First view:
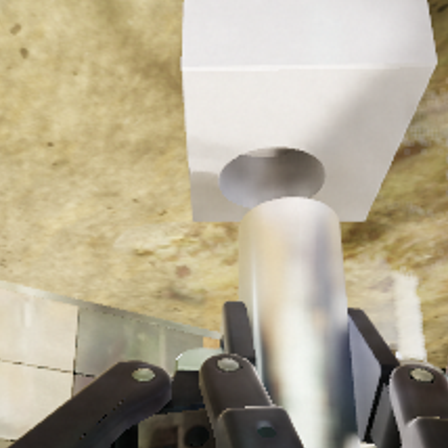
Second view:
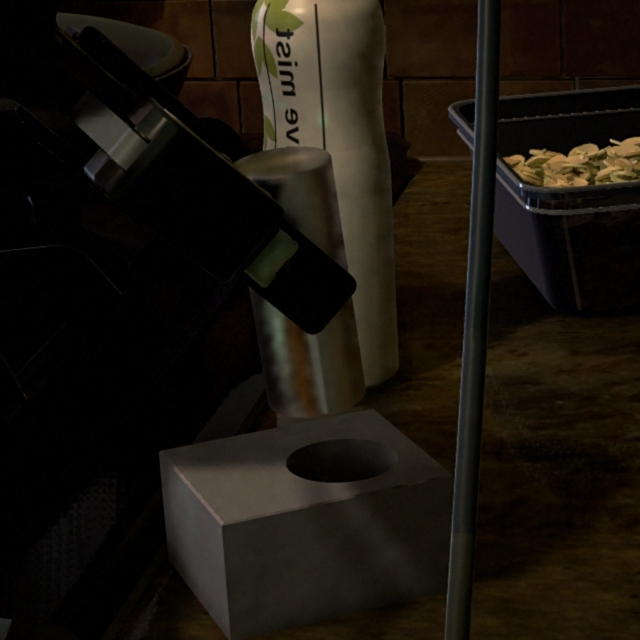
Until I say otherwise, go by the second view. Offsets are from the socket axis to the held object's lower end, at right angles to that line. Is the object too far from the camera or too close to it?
Too far from the camera, by 2.1 mm.
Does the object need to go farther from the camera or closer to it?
Closer to the camera, by 2.1 mm.
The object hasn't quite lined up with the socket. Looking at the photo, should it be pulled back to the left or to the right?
It should be pulled back to the right.
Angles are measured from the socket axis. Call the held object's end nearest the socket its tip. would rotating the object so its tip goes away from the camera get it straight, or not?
no
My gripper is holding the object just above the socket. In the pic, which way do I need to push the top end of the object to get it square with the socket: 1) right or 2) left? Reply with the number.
1
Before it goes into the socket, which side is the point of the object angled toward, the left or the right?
It's angled toward the right.
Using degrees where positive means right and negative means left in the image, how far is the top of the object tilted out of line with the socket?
-4°
